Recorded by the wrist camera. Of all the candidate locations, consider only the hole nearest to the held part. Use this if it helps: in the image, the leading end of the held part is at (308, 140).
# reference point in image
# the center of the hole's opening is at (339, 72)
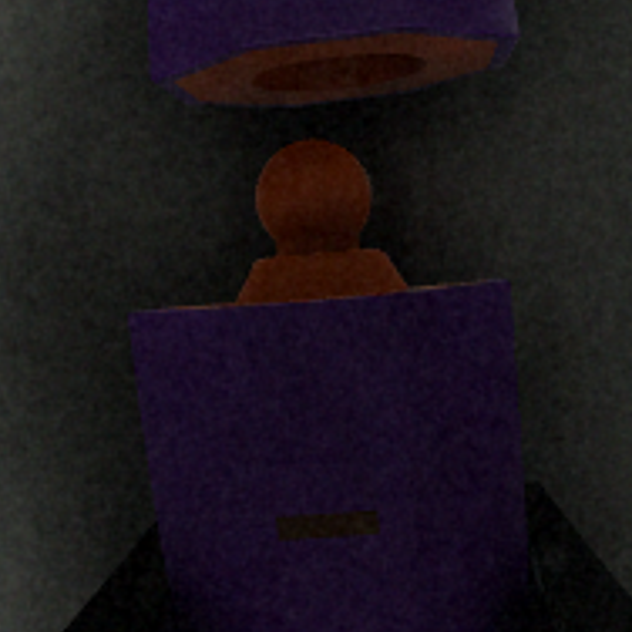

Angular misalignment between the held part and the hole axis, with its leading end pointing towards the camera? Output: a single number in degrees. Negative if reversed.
-2

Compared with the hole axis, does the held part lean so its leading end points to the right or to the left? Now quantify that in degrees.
right, 1°

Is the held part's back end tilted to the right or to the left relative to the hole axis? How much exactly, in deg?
left, 1°

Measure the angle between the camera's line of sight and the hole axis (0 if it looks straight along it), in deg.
80°

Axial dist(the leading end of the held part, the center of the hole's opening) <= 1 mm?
no

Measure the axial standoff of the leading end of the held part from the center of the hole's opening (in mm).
6.2 mm

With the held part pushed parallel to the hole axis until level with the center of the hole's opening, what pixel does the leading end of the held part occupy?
(301, 76)
